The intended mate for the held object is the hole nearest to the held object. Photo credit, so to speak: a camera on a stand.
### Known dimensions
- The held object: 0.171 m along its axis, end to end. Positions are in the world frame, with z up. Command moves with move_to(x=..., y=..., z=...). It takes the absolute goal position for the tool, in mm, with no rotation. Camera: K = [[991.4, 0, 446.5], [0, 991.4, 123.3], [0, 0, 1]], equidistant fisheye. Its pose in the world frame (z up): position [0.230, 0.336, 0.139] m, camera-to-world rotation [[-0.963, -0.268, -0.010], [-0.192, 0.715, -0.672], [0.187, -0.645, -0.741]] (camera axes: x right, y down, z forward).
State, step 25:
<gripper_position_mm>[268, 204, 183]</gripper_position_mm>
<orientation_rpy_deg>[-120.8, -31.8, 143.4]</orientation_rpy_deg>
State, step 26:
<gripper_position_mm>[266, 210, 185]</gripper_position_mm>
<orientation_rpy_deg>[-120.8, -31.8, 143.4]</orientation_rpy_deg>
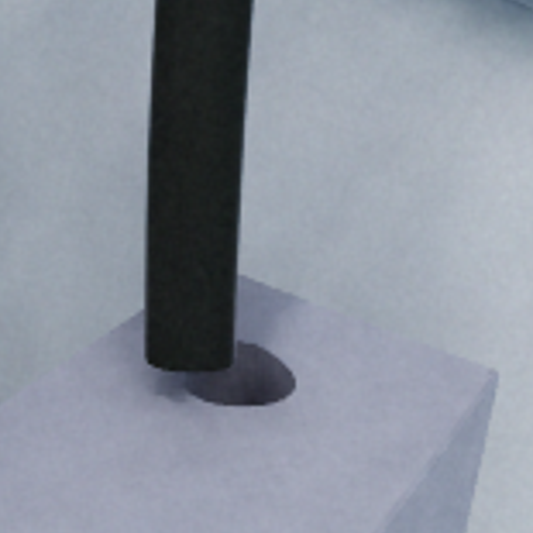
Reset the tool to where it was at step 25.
move_to(x=268, y=204, z=183)
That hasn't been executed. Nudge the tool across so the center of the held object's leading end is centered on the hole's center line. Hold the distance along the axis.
move_to(x=263, y=207, z=184)
